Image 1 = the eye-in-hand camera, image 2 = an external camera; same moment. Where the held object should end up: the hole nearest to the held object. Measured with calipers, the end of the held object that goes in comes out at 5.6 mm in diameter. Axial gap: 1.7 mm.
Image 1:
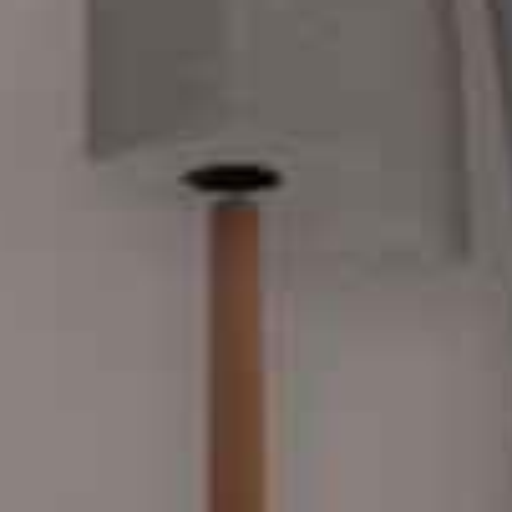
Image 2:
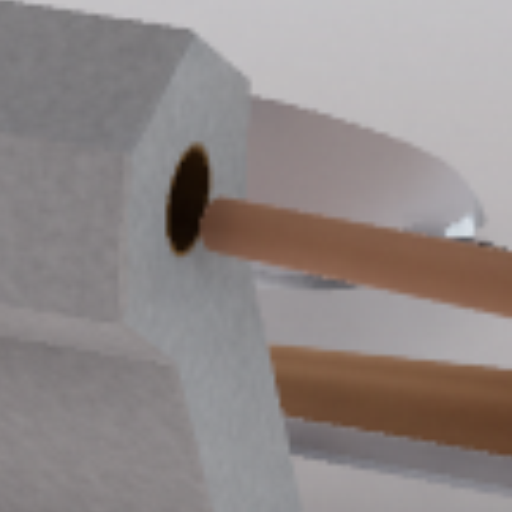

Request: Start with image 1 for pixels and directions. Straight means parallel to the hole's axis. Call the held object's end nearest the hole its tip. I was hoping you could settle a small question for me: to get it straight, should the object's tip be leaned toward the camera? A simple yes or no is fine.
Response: No
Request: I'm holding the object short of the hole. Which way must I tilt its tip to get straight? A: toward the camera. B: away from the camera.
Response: B
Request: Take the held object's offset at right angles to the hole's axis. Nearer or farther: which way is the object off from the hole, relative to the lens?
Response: Farther
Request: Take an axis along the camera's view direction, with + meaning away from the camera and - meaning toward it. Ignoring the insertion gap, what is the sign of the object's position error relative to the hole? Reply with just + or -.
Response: +
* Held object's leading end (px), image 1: x=234, y=200
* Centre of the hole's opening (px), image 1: x=232, y=179
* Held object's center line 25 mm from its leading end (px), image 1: x=235, y=462
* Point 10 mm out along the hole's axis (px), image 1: x=234, y=282
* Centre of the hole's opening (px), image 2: x=188, y=200
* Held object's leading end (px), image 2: x=207, y=222
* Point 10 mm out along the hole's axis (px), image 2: x=304, y=219
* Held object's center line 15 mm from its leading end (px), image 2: x=380, y=257
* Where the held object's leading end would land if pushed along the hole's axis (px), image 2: x=188, y=219
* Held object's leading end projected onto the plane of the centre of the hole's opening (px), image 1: x=234, y=184
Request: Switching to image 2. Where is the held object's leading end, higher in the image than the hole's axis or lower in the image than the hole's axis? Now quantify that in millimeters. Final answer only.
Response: Lower, 1.5 mm
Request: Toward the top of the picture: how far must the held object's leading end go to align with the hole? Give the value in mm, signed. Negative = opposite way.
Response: 1.5
